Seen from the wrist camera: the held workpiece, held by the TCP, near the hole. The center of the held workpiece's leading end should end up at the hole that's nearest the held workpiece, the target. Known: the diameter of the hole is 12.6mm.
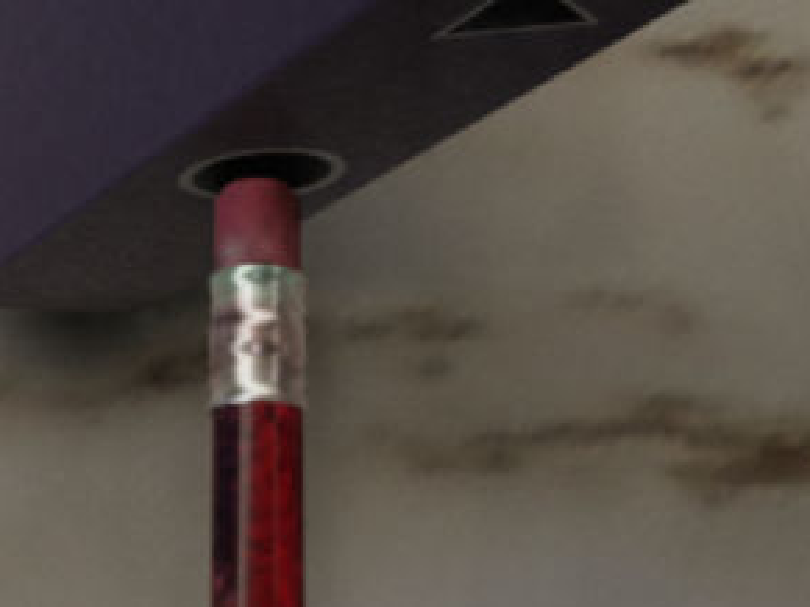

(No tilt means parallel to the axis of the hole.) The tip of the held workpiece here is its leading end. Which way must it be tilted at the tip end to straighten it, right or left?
left
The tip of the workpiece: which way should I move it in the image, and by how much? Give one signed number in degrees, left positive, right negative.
5°
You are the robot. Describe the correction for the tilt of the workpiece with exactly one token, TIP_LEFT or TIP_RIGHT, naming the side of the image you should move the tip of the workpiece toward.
TIP_LEFT
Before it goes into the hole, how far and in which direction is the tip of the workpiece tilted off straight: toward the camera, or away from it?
5° away from the camera
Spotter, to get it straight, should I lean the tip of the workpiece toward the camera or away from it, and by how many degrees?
Toward the camera, 5°
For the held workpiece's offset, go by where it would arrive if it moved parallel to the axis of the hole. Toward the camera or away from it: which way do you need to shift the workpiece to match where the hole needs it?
Away
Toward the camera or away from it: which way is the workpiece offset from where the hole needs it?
Toward
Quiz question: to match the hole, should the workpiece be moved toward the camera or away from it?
Away from it
